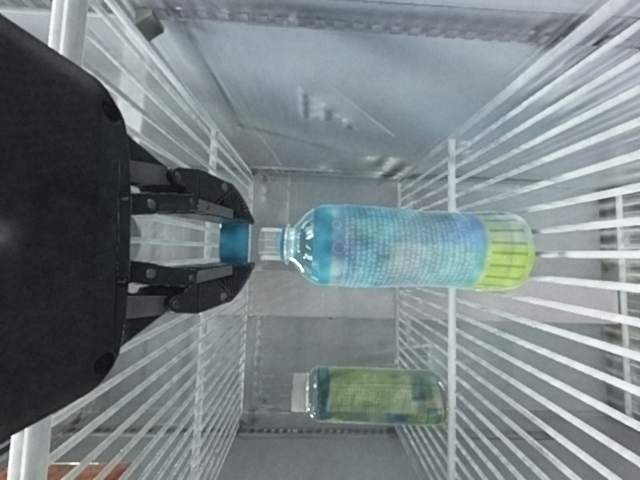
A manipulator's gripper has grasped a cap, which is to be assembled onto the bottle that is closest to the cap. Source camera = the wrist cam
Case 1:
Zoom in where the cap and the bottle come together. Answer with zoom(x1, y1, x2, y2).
zoom(190, 180, 290, 280)
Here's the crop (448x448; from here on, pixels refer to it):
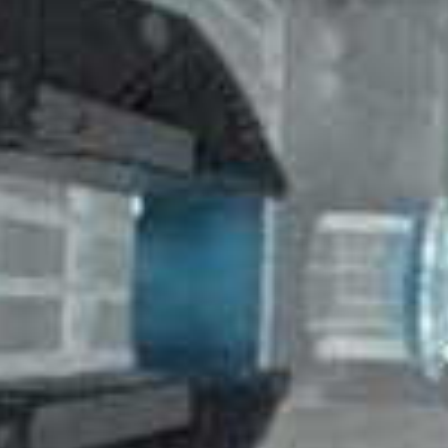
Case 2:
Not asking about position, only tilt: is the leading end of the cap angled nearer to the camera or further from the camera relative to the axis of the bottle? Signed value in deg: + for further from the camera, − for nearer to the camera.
+17
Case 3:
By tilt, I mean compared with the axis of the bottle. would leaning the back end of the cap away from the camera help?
yes
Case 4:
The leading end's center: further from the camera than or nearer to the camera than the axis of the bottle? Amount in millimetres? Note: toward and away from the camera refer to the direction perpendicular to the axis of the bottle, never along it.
Hard to tell from this view: probably between 9.0 mm nearer and 6.0 mm further. I'd look again from closer, or from another side.
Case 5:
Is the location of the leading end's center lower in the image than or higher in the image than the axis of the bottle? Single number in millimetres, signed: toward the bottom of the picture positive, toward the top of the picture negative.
+0.2
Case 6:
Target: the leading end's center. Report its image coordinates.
(262, 283)
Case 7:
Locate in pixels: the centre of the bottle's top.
(322, 284)
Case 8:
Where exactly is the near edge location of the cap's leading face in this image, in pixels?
(264, 282)
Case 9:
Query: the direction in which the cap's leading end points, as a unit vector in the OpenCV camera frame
[0.95, 0.02, 0.32]
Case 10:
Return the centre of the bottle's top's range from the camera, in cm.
18.9 cm
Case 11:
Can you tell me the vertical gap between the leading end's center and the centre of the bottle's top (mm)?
9.7
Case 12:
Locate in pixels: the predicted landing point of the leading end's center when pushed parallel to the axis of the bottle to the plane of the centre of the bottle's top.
(318, 285)
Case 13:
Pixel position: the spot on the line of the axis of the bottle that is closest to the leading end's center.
(267, 282)
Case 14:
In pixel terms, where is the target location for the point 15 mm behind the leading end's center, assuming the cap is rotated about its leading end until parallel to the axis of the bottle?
(176, 280)
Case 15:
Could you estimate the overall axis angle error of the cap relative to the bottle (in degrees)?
17
